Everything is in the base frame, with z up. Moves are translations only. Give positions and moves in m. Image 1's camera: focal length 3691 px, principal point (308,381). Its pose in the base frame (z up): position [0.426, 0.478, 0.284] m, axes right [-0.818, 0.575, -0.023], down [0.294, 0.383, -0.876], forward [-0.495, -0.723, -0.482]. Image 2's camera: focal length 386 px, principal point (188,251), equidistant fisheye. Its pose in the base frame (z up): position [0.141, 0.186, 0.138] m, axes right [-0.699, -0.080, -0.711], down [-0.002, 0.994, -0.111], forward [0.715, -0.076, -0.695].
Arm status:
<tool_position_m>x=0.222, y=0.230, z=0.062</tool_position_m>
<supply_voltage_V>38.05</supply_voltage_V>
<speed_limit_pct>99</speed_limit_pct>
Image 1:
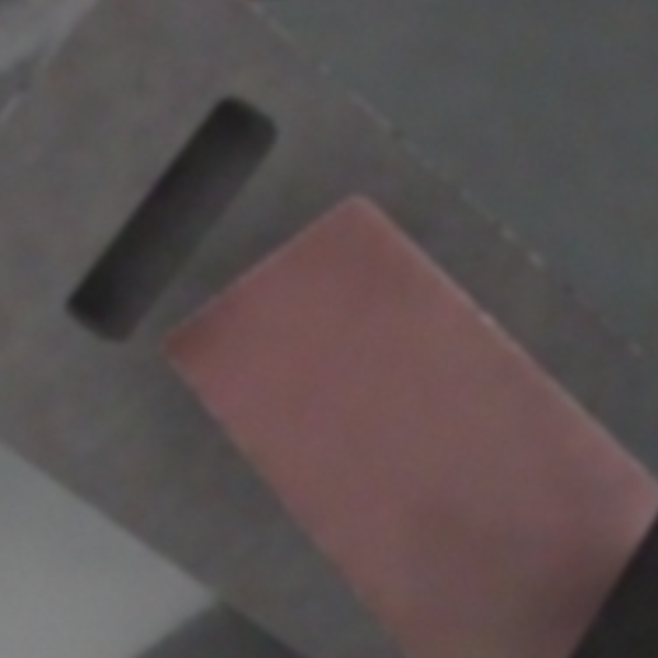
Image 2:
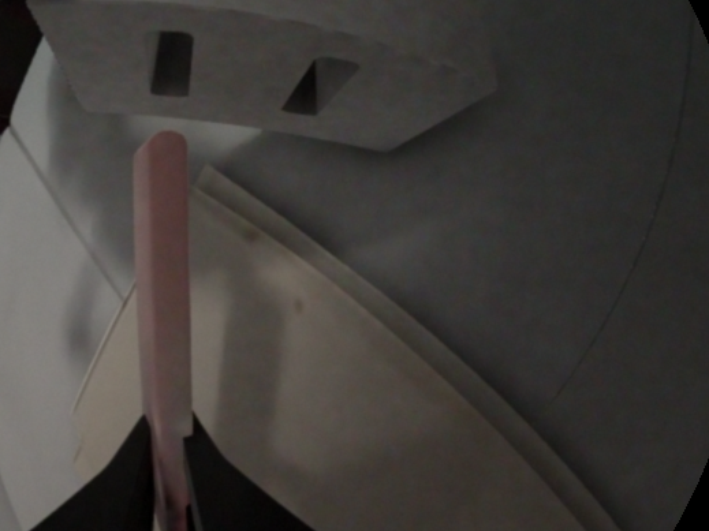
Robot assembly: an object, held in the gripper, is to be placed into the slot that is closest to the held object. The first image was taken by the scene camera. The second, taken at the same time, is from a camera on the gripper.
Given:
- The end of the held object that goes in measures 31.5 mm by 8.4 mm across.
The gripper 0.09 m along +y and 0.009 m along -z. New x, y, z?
x=0.222, y=0.320, z=0.053

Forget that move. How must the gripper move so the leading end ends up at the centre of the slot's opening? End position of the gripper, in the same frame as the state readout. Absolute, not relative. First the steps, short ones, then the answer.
Now at x=0.222, y=0.230, z=0.062
Move by x=-0.001, y=-0.020, z=-0.001
x: 0.222 - 0.001 = 0.221
y: 0.230 - 0.020 = 0.210
z: 0.062 - 0.001 = 0.061
So: x=0.221, y=0.210, z=0.061
